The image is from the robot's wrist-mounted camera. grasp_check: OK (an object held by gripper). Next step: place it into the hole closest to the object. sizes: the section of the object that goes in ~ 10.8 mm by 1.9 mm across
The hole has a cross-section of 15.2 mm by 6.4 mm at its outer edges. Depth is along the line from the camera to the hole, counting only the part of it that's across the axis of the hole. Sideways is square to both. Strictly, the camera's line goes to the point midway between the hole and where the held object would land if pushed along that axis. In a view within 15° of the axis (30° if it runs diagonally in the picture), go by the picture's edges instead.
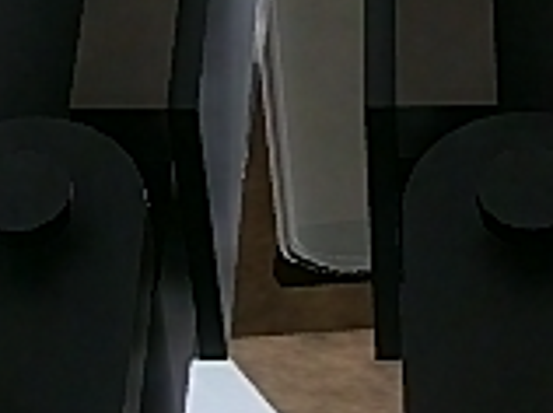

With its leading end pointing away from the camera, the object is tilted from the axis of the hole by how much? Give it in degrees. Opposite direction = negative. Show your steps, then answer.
Leading end at (345, 269)
30 mm back along its center line: (333, 90)
If it were straight, that would be at (206, 81)
The difference has a component of 67.4 px nearer to the camera
At about 9.87 px/mm, that's 67.4 / 9.87 = 6.8 mm
Its back end leans asin(6.8 / 30) = 13° that way, so its leading end points further from the camera
=> 13
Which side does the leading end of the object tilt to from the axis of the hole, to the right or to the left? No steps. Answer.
Left
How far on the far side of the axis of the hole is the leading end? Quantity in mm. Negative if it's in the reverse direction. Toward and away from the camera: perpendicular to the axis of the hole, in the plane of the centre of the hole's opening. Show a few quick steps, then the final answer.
Leading end at (345, 269), hole at (354, 250)
Gap along the axis ≈ 2.7 mm
Pushed straight in, it lands at (357, 284)
Its miss has a component of 28.6 px nearer to the camera
Scale that way ≈ 9.26 px/mm
Offset = 28.6 / 9.26 = 3.1 mm
=> -3.1
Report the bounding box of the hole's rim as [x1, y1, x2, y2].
[270, 212, 440, 289]
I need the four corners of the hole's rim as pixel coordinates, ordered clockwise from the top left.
(279, 226), (440, 212), (433, 276), (270, 289)
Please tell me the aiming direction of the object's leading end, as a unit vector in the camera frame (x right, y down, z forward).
[0.11, 0.50, 0.86]
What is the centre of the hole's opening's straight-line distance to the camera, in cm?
22.2 cm
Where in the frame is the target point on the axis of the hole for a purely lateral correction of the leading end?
(343, 235)
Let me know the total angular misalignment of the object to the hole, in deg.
20 degrees
